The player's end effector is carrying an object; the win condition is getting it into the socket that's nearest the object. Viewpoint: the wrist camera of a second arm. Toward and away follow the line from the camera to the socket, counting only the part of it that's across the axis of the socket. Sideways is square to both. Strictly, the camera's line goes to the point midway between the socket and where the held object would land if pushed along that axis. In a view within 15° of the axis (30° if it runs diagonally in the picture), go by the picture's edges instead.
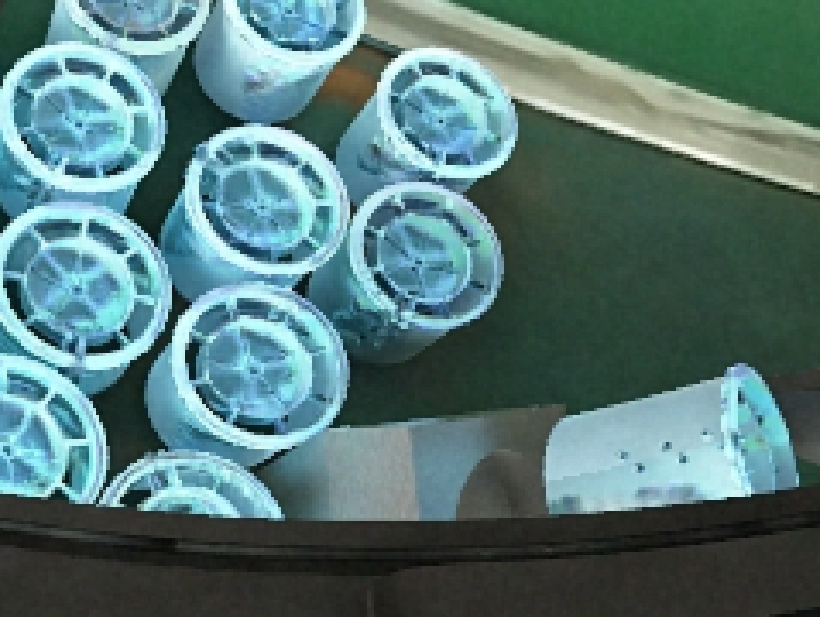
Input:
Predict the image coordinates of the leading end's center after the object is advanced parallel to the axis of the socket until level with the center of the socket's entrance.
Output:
[512, 500]
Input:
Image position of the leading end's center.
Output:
[585, 496]
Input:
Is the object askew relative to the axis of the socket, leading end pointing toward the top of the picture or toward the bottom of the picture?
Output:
down
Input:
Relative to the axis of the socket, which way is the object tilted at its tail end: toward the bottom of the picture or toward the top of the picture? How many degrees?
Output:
up, 7°
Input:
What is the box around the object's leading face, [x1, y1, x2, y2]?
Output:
[543, 416, 623, 577]
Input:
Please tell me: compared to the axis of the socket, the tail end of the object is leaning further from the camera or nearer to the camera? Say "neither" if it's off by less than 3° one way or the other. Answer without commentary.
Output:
further
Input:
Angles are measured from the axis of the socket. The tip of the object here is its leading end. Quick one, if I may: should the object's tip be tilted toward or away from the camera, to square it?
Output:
Away
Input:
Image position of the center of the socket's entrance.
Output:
[508, 533]
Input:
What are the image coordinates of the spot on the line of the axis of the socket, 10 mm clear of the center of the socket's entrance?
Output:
[538, 532]
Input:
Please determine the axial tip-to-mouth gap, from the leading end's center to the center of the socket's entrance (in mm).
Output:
24.9 mm
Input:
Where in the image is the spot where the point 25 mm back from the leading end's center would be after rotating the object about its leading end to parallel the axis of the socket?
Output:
[664, 490]
